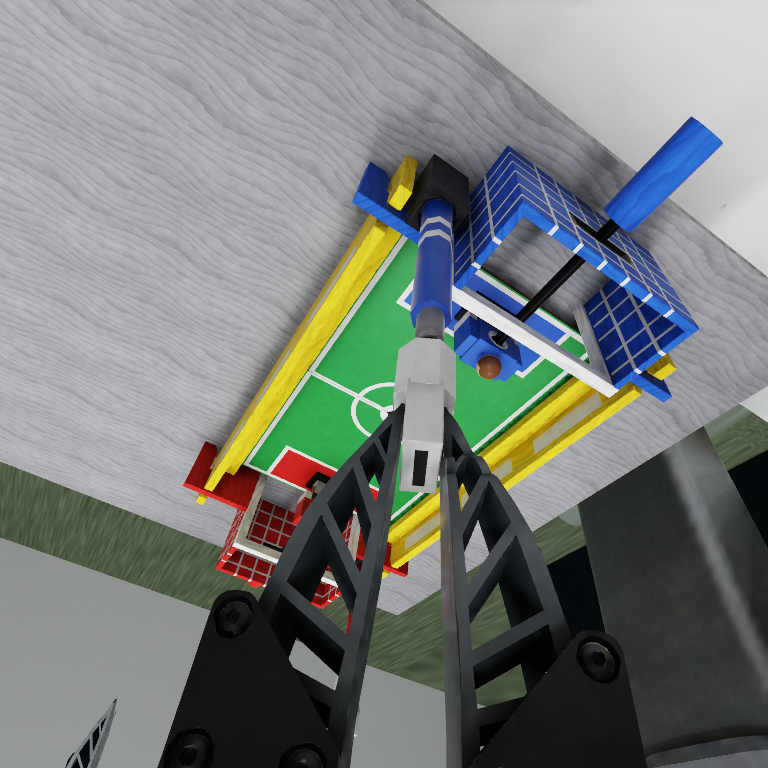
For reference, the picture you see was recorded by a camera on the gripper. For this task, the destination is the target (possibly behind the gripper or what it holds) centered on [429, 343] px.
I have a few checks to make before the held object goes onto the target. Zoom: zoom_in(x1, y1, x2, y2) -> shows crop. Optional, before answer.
zoom_in(340, 300, 500, 460)
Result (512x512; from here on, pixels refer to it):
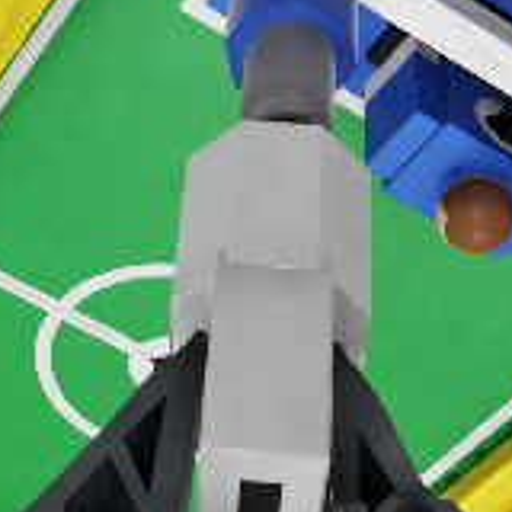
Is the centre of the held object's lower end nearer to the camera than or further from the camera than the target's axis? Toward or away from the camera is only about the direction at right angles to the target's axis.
further
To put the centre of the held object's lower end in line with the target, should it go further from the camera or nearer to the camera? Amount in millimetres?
nearer, 4 mm
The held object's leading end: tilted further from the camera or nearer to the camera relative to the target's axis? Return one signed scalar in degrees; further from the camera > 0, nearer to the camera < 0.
-4
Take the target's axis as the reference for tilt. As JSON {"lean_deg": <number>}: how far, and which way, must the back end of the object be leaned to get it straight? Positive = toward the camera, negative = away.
{"lean_deg": 4}
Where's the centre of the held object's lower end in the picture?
[276, 189]
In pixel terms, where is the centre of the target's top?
[285, 138]
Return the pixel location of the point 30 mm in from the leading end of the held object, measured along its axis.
[260, 454]
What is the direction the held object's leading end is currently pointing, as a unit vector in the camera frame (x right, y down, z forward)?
[0.10, -0.70, 0.70]
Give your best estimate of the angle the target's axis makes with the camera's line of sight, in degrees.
36°
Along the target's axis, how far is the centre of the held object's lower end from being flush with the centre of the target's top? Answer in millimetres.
2 mm
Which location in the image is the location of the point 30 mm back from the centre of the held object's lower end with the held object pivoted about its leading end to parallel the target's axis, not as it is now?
[260, 435]
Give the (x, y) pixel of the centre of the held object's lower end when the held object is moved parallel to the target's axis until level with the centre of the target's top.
[277, 173]
